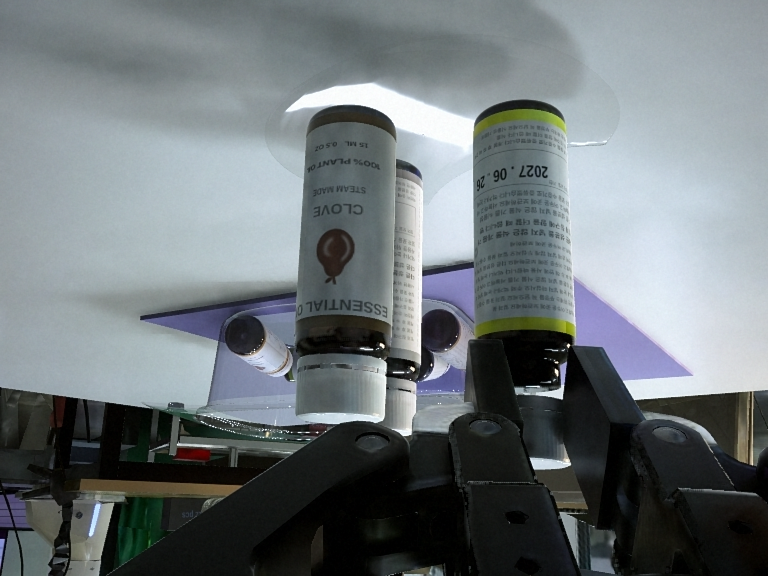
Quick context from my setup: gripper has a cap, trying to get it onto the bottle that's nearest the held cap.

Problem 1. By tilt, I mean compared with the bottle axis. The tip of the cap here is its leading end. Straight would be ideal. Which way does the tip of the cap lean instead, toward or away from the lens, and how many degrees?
Away from the lens, 3°
